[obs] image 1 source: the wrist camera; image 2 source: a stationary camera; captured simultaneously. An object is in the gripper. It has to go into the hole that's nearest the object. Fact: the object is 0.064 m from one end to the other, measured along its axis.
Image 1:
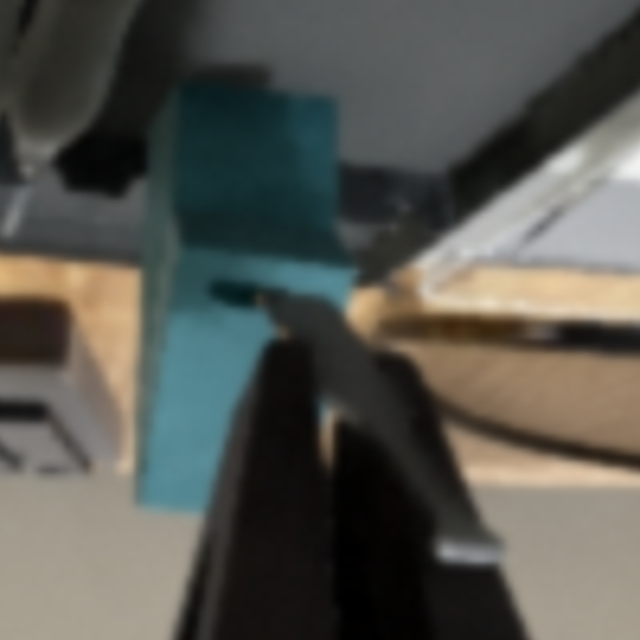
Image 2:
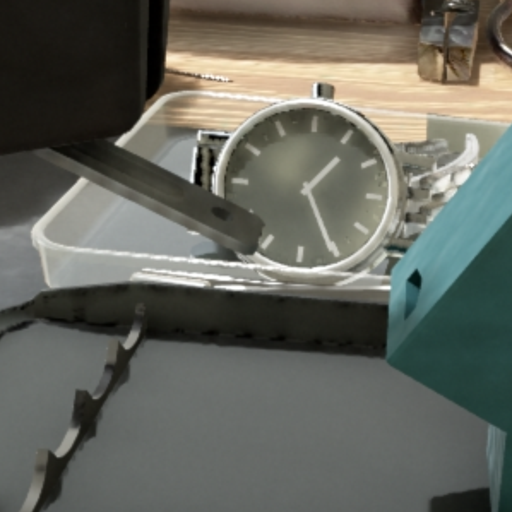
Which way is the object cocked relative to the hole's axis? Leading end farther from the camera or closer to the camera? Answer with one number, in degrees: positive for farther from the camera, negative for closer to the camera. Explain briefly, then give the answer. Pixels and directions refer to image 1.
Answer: If it were straight, the object would be seen about 20° from end-on
It's seen about 15° from end-on
Its back end leans 20 - 15 = 5° closer to the camera, so its leading end points farther from the camera
=> +5

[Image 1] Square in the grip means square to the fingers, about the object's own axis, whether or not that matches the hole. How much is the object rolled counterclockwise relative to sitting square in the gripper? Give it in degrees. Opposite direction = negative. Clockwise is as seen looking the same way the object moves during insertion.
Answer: 0

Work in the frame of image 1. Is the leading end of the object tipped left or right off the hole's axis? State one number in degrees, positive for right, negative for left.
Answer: -4

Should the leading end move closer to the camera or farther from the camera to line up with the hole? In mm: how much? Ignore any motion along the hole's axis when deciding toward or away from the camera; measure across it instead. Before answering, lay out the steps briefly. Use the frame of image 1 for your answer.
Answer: Image 1: leading end at [293, 298], hole at [246, 296]
Image 2: leading end at [259, 238], hole at [413, 290]
Let g be the gap along the axis, d the offset away from image 1's camera, and s the offset to the right in image 1
s ≈ 4.3 mm
In image 1 it looks 1.4 mm out along the axis: 0.33 g + 0.94 d - 0.04 s = 1.4
In image 2 it looks 15.4 mm out along the axis: 0.96 g + 0.01 d + 0.28 s = 15.4
Solving: g = 14.8 mm, d = -3.5 mm
=> farther, 3.5 mm
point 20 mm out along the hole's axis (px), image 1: [267, 366]
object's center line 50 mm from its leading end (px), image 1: [414, 471]
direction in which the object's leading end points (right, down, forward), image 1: [-0.21, -0.19, 0.96]
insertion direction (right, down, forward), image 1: [-0.18, -0.29, 0.94]
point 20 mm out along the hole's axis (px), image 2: [237, 181]
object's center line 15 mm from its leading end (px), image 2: [110, 165]
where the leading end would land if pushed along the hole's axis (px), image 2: [385, 314]
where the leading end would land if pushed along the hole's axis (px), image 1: [275, 252]
